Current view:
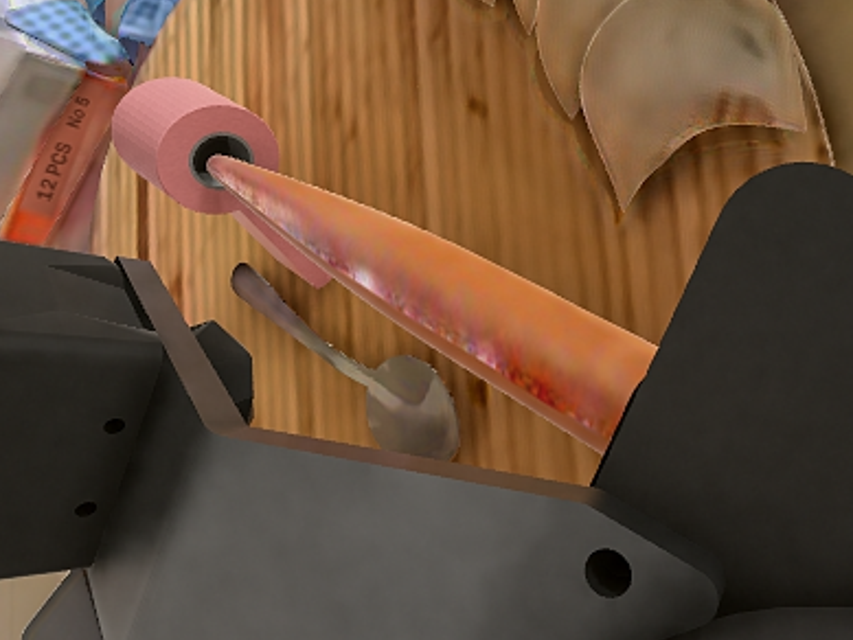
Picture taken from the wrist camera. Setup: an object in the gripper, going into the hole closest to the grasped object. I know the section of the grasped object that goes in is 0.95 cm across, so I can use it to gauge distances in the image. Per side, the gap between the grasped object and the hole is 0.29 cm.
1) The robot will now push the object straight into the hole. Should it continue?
Not yet. Tilt the object's tail end 6.0 deg left and 6.5 deg toward the top of the picture, pivoting on its leading end. Shift the object 3 mm right and 2 mm toward the bottom of the picture. Then push it straight in.

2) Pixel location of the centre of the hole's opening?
(222, 161)

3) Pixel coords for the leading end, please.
(213, 162)

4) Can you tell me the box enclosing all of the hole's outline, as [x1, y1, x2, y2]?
[193, 135, 250, 186]

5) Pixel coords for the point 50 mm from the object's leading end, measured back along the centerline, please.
(336, 233)

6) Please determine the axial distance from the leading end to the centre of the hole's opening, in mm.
3 mm

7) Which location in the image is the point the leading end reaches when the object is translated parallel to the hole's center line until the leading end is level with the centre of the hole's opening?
(208, 159)

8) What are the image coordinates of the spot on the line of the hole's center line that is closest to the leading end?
(227, 164)

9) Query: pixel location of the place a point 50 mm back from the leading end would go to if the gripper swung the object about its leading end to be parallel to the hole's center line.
(311, 226)

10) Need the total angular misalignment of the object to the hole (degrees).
8.9 deg
